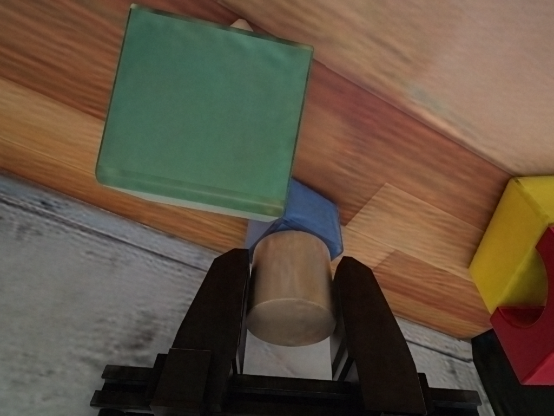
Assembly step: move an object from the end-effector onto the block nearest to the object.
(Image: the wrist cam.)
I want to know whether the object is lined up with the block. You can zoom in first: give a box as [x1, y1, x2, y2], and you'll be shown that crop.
[200, 180, 390, 370]
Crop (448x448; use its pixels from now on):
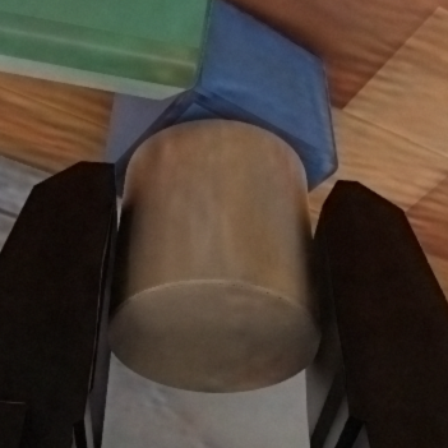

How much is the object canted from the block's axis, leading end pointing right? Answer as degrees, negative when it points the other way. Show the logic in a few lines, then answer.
Leading end at (215, 180)
20 mm back along its center line: (213, 287)
If it were straight, that would be at (213, 287)
The difference has a component of 0.4 px right
At about 6.97 px/mm, that's 0.4 / 6.97 = 0.1 mm
Its tail end leans asin(0.1 / 20) = 0° that way
Answer: 0

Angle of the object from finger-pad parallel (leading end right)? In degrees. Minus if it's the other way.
0
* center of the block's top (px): (216, 180)
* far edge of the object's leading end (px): (214, 234)
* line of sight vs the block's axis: 49 deg
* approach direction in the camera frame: [0.05, -0.65, 0.75]
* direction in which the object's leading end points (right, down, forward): [0.05, -0.66, 0.75]
